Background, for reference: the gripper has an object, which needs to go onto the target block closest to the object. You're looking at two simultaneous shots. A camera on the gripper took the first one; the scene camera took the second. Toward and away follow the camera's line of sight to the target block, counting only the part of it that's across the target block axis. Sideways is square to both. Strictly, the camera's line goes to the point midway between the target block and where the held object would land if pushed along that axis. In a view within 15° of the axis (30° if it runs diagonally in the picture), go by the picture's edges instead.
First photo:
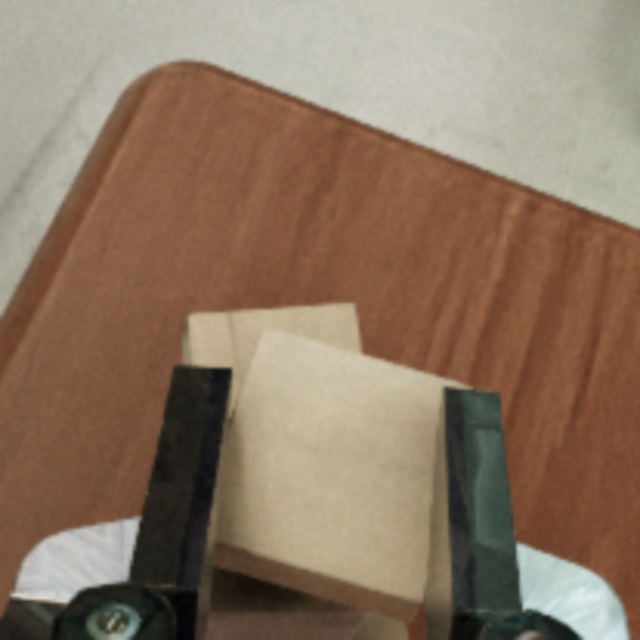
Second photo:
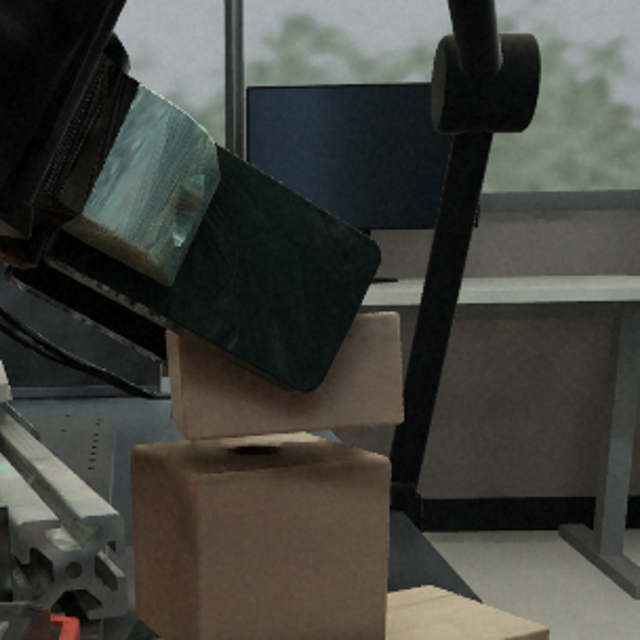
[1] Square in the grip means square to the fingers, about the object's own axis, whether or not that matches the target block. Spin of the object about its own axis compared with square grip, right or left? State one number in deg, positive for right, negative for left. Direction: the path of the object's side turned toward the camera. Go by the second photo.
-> -11.9
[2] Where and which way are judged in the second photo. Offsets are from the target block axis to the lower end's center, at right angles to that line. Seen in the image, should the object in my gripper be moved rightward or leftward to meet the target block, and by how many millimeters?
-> Leftward, 3.6 mm
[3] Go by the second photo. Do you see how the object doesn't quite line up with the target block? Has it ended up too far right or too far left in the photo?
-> It's ended up too far right.
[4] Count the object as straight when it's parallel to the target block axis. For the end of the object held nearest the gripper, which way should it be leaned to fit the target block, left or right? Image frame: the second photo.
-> right
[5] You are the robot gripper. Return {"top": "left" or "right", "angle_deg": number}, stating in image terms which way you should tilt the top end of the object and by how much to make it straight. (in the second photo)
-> {"top": "right", "angle_deg": 3.5}
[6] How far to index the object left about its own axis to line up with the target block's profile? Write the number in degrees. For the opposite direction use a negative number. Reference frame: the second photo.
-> -17.3
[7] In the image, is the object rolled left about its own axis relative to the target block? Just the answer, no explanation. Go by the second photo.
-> yes
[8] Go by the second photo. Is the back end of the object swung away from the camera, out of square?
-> Yes
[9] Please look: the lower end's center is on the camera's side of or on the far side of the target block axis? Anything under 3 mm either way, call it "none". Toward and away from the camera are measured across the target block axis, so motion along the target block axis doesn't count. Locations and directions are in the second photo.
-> camera's side
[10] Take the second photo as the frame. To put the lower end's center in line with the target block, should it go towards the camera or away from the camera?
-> away
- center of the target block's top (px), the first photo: (269, 497)
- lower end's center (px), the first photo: (333, 487)
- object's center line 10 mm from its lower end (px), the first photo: (337, 467)
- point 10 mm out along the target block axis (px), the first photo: (277, 475)
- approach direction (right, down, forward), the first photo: [-0.20, 0.47, 0.86]
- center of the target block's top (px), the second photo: (255, 449)
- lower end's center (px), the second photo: (279, 425)
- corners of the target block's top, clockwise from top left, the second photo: (126, 443), (301, 428), (395, 456), (198, 475)
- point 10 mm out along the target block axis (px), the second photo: (255, 382)
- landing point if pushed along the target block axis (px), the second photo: (279, 458)
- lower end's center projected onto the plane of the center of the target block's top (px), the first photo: (327, 497)
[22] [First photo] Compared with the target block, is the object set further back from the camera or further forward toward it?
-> Further back
